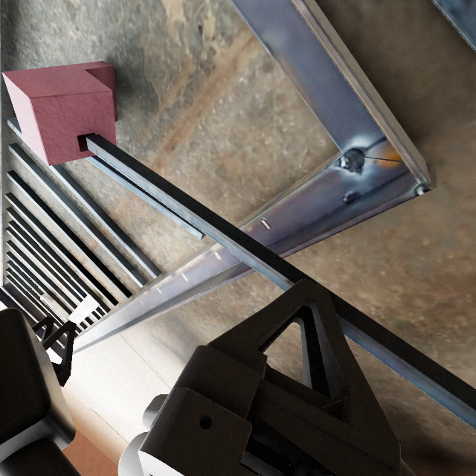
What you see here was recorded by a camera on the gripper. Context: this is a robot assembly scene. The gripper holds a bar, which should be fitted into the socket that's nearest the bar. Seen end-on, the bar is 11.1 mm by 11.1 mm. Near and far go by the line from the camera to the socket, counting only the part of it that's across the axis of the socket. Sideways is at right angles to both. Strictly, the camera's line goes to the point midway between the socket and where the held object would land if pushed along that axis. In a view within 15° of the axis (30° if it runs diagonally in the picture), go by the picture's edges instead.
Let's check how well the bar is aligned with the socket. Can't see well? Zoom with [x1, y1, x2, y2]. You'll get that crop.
[50, 90, 150, 190]
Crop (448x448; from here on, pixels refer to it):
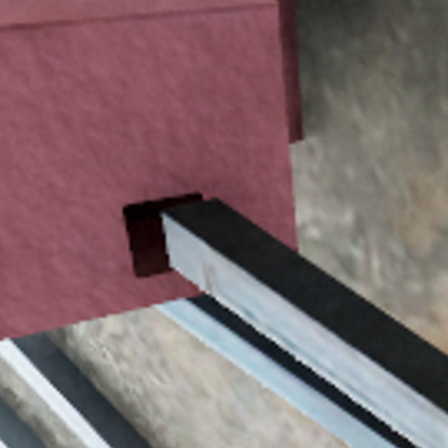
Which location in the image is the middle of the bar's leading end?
(193, 231)
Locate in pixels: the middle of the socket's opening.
(168, 235)
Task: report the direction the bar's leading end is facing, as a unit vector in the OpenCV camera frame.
[-0.77, -0.53, 0.35]
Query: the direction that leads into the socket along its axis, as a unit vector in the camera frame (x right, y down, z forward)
[-0.71, -0.60, 0.36]
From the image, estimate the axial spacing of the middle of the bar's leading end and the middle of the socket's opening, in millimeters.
7.1
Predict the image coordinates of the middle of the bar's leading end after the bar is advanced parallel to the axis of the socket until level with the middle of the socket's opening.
(173, 212)
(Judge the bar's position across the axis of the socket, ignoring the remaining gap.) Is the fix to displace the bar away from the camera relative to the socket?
Yes
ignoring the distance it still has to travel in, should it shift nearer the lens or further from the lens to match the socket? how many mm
further from the lens, 2.6 mm
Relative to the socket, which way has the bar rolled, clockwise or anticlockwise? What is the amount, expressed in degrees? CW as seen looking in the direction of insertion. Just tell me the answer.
0°
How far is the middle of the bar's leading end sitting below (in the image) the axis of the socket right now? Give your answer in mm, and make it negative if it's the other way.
-3.6
